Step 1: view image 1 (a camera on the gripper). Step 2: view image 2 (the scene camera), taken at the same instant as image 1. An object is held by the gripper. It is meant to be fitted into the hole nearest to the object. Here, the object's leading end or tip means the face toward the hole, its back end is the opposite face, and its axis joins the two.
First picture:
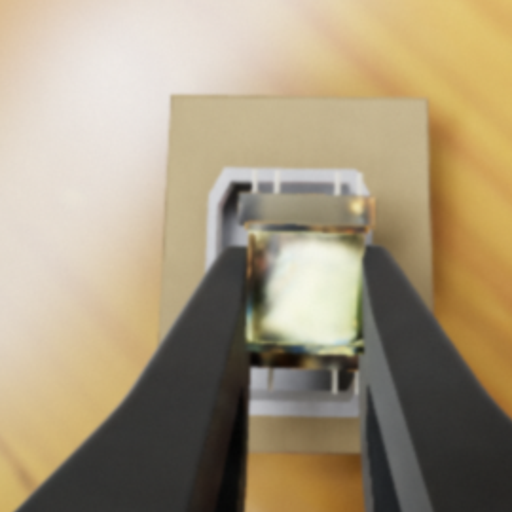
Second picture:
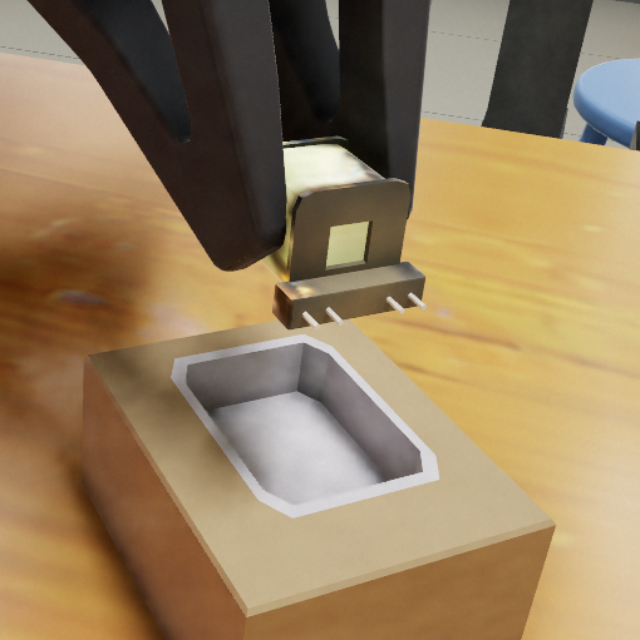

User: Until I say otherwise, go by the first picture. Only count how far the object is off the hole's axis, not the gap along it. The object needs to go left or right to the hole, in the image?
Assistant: Left
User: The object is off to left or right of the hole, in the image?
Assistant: Right
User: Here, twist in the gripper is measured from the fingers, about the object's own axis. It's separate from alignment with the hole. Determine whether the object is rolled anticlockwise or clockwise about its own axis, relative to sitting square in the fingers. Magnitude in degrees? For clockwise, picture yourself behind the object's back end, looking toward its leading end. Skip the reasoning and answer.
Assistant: Clockwise, 2°
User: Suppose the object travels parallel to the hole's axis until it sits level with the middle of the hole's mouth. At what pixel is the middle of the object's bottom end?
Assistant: [306, 267]
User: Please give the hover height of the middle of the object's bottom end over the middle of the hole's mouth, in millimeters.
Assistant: 23 mm
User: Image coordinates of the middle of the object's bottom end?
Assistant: [305, 276]
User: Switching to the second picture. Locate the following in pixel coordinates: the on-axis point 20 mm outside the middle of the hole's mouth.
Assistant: [317, 281]
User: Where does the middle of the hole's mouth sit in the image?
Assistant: [298, 415]
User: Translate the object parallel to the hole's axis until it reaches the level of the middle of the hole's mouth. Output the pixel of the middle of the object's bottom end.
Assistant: [292, 432]
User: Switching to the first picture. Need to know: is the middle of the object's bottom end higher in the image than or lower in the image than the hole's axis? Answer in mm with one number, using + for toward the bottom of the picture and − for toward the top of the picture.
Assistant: -3
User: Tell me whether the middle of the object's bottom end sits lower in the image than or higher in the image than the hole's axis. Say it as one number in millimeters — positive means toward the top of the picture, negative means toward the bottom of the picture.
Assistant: +3
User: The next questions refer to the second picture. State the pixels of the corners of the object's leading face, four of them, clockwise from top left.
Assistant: [202, 238], [324, 221], [436, 318], [299, 344]
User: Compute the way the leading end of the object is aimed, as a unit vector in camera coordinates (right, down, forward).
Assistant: [-0.07, 0.86, 0.51]
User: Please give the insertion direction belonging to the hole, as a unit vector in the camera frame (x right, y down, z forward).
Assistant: [-0.08, 0.85, 0.52]
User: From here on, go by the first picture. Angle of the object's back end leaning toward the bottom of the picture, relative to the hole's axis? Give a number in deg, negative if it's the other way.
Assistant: +1
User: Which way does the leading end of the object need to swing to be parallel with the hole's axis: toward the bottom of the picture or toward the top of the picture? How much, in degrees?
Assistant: Down, 1°
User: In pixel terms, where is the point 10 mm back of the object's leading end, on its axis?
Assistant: [305, 284]
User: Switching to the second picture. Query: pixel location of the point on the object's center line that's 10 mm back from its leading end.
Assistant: [322, 198]
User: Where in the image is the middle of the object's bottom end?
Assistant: [313, 276]
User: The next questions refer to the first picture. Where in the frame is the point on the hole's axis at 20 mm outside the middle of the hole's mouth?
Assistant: [284, 299]
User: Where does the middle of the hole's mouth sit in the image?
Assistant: [288, 287]
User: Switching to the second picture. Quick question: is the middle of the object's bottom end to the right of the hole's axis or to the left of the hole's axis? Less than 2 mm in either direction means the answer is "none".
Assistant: none
